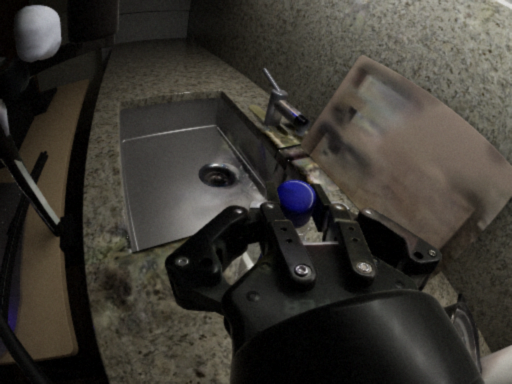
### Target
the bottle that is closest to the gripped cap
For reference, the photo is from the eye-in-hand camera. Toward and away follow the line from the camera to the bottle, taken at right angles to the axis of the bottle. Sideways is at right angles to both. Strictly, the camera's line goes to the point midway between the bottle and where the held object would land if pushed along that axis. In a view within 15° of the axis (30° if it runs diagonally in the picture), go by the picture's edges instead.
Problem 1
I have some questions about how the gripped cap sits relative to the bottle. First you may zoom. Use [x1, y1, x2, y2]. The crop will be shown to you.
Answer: [260, 160, 360, 260]
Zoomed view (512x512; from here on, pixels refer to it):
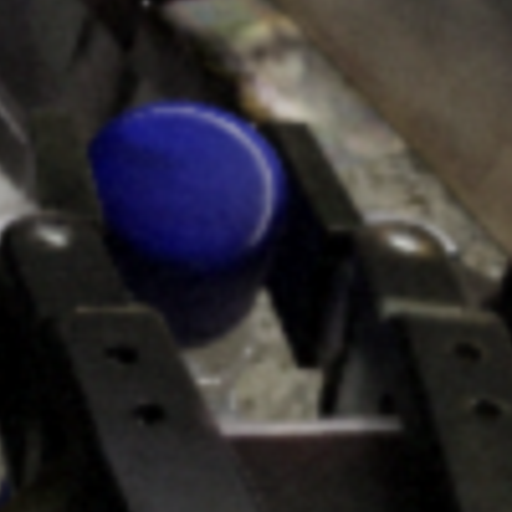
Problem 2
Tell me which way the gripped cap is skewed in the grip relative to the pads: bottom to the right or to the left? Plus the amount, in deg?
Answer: right, 2°
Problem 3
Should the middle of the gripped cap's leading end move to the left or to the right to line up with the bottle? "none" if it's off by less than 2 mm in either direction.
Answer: right
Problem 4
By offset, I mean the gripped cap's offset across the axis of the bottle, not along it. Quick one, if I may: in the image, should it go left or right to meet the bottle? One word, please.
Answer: right
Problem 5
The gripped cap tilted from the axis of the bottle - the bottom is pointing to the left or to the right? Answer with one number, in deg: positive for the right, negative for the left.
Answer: +6
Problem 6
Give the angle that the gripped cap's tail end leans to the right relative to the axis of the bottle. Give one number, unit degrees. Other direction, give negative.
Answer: -6
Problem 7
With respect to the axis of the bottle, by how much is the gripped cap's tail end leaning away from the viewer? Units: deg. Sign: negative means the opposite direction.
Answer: -12
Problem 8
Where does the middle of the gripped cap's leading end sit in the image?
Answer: [164, 263]
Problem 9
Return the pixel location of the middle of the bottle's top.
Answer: [183, 319]
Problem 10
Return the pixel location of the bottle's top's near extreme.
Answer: [154, 375]
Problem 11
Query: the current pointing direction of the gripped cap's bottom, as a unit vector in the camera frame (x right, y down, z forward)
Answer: [0.00, 0.59, 0.81]
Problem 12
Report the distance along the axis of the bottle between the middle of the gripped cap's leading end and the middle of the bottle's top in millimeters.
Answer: 8 mm
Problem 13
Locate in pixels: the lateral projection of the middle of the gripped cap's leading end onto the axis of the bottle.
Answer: [200, 287]
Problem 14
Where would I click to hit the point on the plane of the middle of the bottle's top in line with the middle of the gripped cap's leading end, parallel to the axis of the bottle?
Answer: [148, 296]
